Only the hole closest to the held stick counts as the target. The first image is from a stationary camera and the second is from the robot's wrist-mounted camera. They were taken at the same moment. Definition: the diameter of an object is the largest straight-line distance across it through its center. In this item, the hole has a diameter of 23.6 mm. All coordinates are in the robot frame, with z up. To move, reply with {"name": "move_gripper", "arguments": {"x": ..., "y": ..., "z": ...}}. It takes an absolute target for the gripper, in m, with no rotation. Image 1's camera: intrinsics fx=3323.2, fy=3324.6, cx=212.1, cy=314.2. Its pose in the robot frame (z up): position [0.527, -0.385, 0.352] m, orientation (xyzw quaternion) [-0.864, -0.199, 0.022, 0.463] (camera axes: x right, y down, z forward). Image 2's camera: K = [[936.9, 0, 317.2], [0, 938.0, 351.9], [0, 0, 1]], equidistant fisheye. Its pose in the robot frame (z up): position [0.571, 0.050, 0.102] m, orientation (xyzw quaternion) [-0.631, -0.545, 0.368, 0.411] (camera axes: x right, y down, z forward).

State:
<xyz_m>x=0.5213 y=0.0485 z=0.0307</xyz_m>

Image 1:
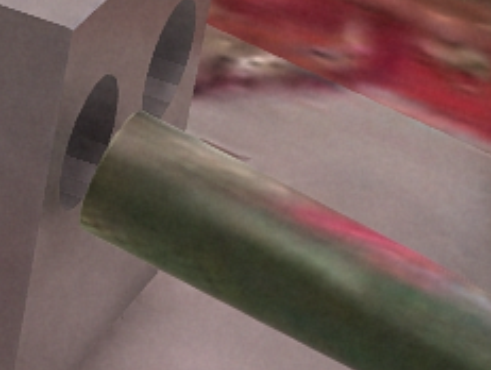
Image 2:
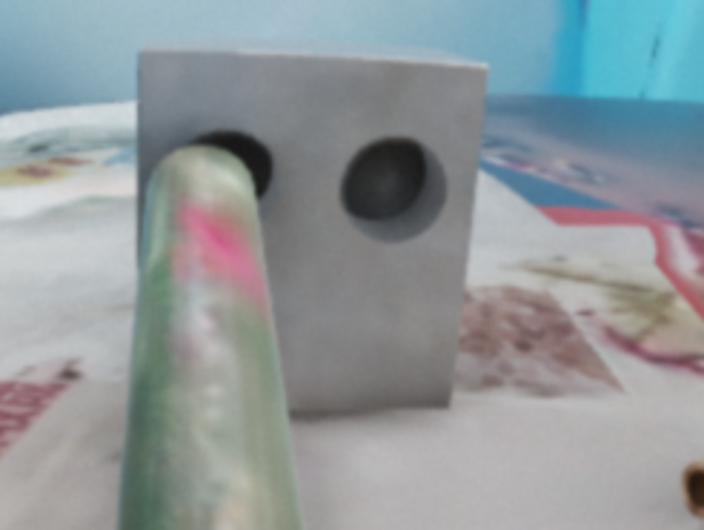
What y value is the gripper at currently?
0.0485 m
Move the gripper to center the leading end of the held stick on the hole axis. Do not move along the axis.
{"name": "move_gripper", "arguments": {"x": 0.5213, "y": 0.0536, "z": 0.0309}}
